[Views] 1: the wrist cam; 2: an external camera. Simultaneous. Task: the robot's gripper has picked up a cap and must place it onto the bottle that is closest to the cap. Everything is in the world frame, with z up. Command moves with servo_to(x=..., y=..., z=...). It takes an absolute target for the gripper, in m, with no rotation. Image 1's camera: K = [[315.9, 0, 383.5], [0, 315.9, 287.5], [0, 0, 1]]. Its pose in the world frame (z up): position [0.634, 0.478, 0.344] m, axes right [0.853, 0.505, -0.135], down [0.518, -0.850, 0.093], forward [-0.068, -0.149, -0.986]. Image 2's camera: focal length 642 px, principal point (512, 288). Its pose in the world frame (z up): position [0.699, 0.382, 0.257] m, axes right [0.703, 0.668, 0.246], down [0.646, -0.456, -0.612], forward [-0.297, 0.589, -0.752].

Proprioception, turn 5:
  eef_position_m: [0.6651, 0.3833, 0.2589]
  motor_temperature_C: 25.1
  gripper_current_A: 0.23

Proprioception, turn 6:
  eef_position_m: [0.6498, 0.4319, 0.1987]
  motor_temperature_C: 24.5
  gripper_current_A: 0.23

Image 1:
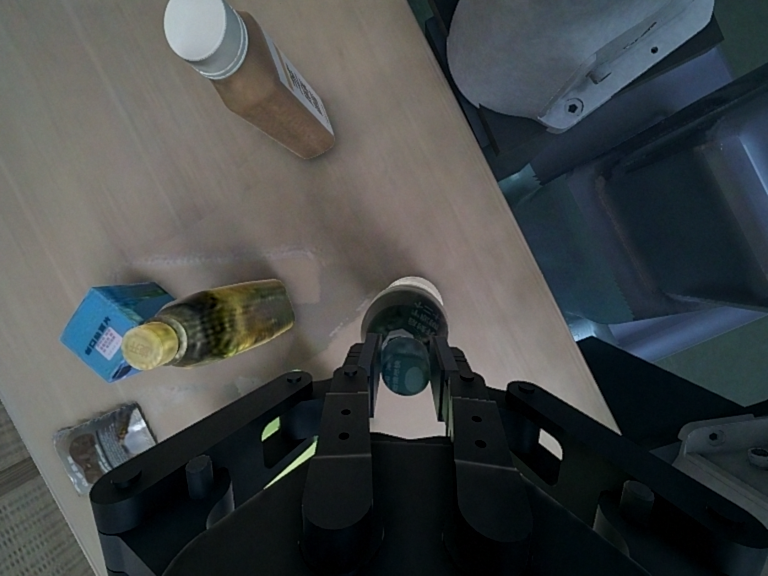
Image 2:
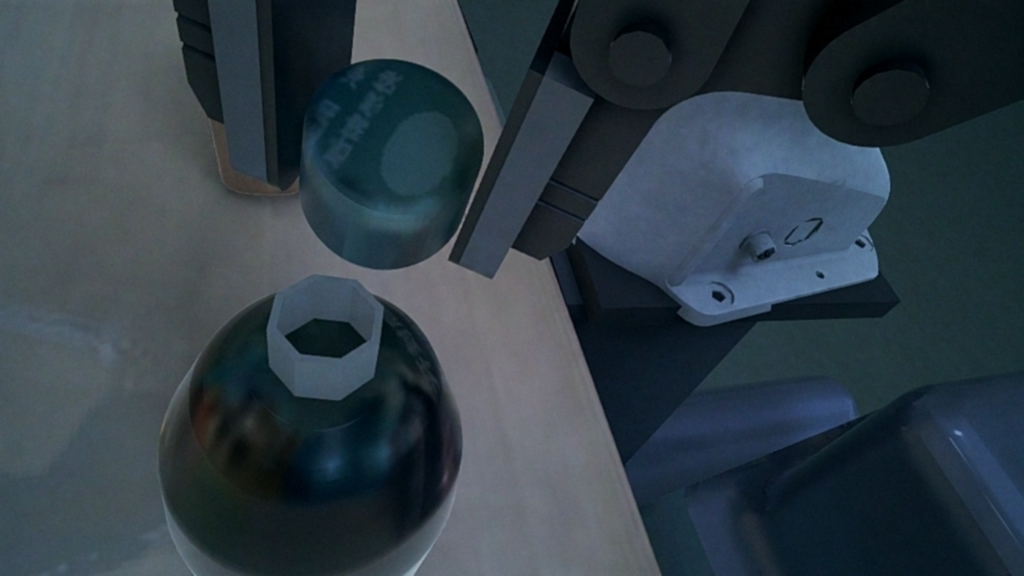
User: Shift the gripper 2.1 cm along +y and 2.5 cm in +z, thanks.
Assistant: servo_to(x=0.6498, y=0.4529, z=0.2237)

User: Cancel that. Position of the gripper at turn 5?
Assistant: [0.6651, 0.3833, 0.2589]

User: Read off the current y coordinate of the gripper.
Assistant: 0.4319

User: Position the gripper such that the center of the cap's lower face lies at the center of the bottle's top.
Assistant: servo_to(x=0.6469, y=0.4251, z=0.1706)
